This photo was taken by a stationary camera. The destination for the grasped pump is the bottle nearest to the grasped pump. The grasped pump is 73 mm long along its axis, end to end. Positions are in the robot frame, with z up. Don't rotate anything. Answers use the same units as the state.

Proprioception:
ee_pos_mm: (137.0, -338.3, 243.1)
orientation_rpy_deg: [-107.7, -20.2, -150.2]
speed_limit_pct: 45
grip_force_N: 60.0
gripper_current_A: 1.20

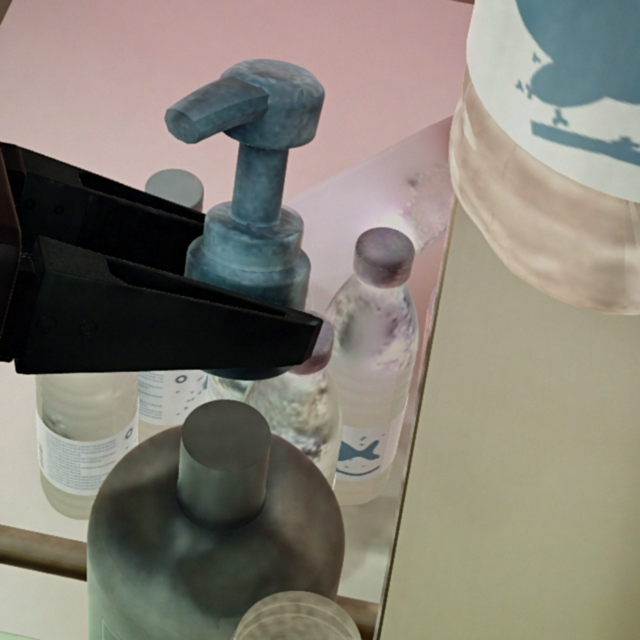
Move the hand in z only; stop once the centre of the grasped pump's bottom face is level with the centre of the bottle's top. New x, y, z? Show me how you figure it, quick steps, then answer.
Now at (137.0, -338.3, 243.1)
Move by (0.0, 0.0, -38.6)
x: 137.0 + 0.0 = 137.0
y: -338.3 + 0.0 = -338.3
z: 243.1 - 38.6 = 204.5
Answer: (137.0, -338.3, 204.5)
